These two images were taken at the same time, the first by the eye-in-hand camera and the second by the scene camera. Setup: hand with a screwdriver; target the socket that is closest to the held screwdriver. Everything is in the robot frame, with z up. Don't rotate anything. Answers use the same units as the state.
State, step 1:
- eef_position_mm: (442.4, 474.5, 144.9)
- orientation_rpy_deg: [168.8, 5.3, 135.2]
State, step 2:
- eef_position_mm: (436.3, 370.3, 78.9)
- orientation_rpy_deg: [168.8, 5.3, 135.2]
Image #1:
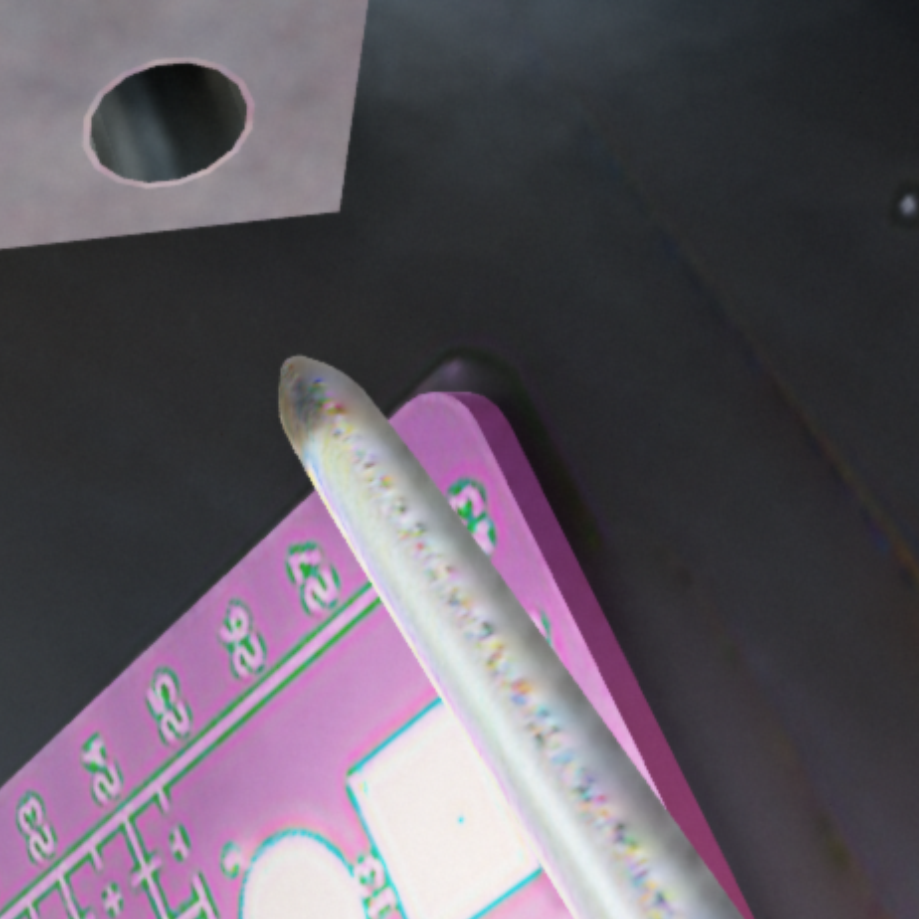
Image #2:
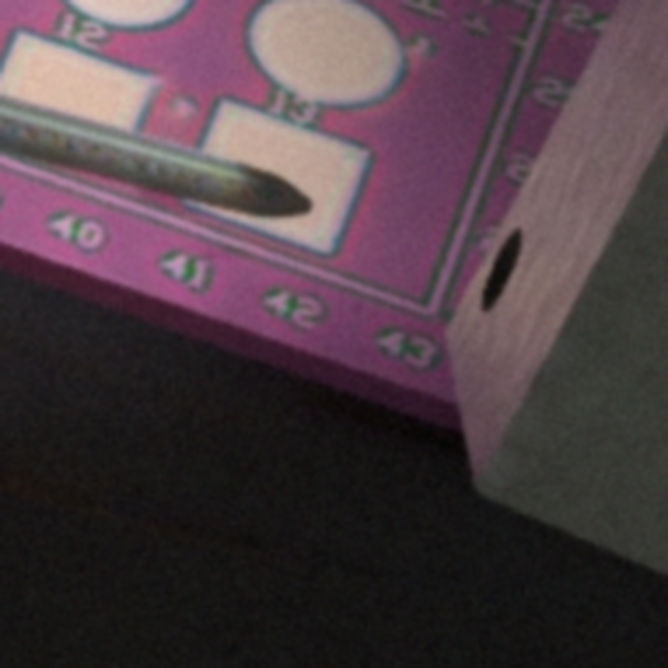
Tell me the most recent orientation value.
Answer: [168.8, 5.3, 135.2]
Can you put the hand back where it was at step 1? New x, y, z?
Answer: (442.4, 474.5, 144.9)
